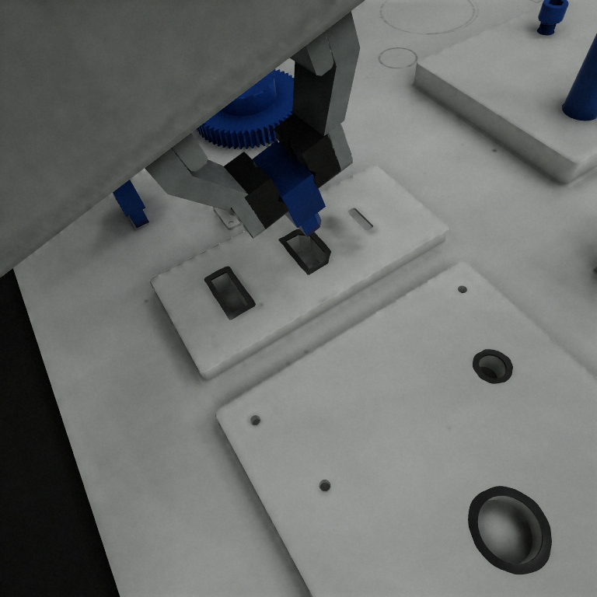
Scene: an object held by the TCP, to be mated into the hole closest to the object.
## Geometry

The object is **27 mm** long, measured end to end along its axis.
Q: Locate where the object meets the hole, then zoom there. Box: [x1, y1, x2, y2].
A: [210, 130, 410, 330]
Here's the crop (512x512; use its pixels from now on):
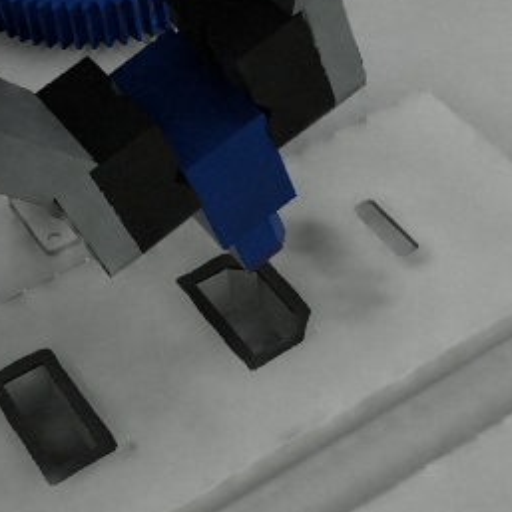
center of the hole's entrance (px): [249, 303]
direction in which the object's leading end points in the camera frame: [0.29, 0.42, 0.86]
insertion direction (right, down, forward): [0.08, 0.55, 0.83]
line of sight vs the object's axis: 39.3°
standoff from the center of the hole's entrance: 23 mm
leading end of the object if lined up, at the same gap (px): [239, 202]
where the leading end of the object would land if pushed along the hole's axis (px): [249, 322]

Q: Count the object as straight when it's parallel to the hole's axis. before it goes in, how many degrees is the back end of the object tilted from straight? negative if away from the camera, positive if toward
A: +6.3°

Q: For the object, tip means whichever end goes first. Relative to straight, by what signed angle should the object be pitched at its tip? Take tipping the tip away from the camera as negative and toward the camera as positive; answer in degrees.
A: +6.3°

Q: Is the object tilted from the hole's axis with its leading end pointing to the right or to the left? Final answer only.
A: right

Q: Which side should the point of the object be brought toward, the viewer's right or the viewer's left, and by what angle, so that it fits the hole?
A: The viewer's left, 13.1°

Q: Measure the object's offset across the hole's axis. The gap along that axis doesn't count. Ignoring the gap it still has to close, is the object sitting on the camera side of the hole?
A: Yes

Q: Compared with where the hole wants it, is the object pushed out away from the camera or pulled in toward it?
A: Pulled in
